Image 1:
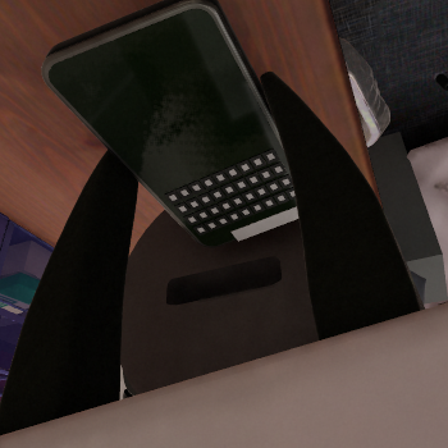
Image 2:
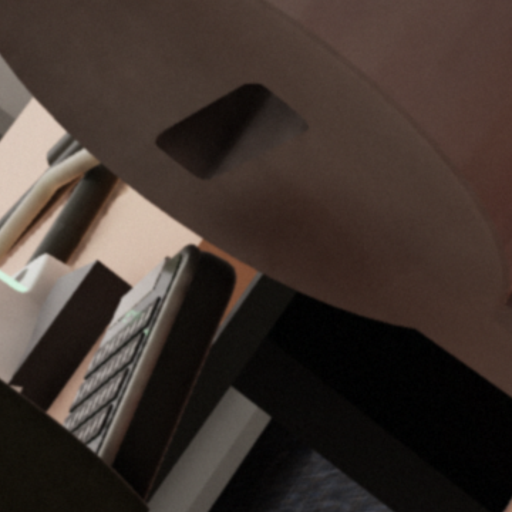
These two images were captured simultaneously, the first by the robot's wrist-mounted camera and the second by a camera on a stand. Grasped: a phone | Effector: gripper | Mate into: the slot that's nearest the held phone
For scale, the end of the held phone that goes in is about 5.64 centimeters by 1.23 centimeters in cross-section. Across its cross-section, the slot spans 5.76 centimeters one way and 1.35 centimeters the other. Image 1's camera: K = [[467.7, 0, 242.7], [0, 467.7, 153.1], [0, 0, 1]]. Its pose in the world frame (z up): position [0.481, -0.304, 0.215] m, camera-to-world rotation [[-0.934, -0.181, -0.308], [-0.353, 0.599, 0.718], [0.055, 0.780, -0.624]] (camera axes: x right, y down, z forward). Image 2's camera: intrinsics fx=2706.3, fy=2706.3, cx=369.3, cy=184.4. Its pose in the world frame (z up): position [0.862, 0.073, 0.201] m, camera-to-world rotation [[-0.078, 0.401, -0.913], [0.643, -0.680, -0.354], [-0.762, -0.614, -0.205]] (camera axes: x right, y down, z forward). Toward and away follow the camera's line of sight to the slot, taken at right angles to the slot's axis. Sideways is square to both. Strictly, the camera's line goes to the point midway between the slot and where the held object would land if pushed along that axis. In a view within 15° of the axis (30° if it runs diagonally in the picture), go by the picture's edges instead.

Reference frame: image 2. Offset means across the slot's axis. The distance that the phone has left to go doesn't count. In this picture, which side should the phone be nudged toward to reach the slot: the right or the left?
It should be nudged toward the left.
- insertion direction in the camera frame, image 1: [0.38, 0.56, 0.74]
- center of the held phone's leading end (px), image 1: [262, 223]
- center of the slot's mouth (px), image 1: [221, 281]
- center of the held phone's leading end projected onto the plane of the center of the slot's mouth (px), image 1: [276, 241]

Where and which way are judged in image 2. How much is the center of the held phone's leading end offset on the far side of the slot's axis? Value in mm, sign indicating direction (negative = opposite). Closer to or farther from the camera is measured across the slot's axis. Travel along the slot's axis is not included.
+30.0

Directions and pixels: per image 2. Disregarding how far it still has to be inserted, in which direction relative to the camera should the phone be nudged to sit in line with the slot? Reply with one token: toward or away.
toward

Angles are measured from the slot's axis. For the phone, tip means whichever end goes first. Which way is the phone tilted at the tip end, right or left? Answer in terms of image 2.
Left
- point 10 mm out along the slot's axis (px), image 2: [197, 176]
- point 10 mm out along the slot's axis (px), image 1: [212, 273]

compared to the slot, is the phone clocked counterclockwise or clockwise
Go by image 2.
counterclockwise

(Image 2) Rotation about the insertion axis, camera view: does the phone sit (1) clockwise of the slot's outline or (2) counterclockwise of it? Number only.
2
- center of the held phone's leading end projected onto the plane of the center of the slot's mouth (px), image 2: [232, 204]
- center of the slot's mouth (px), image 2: [227, 133]
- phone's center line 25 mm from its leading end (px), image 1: [235, 187]
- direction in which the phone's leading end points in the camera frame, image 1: [0.46, 0.67, 0.58]
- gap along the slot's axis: 18.5 mm
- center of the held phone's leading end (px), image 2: [179, 279]

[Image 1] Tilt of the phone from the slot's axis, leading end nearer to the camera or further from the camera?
nearer

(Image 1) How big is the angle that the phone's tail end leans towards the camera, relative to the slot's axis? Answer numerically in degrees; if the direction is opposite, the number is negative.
-11
